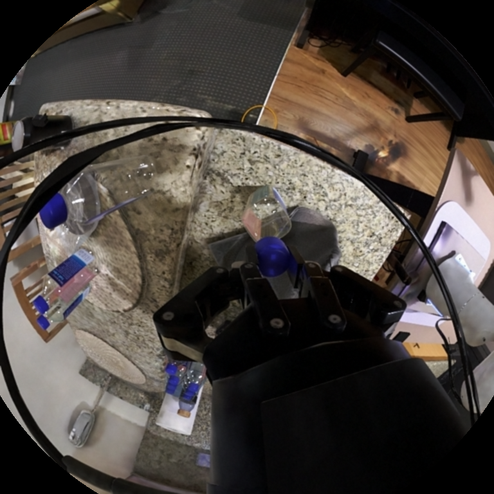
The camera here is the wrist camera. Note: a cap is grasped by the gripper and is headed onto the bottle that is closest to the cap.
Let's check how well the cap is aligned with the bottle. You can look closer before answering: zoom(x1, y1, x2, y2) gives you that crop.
zoom(220, 170, 320, 270)
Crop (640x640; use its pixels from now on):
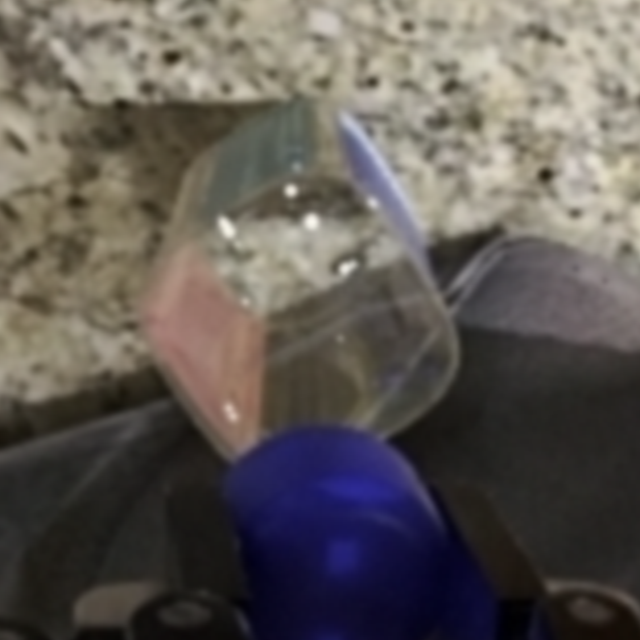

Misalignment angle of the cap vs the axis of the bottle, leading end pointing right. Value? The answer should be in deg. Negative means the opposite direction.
-9

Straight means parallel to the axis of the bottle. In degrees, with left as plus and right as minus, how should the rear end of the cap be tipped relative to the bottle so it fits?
+9°

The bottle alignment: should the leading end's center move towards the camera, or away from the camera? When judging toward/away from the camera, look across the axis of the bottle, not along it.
away

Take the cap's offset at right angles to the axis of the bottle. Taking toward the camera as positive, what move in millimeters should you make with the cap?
-10.2 mm
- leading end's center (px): (316, 528)
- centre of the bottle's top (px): (298, 419)
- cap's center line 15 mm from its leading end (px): (335, 580)
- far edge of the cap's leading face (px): (315, 625)
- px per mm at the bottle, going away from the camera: 4.9
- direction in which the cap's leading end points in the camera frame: [-0.07, -0.42, 0.91]
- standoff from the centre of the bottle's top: 61.7 mm
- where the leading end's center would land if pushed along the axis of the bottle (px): (314, 368)
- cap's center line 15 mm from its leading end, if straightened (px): (316, 583)
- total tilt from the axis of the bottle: 10°
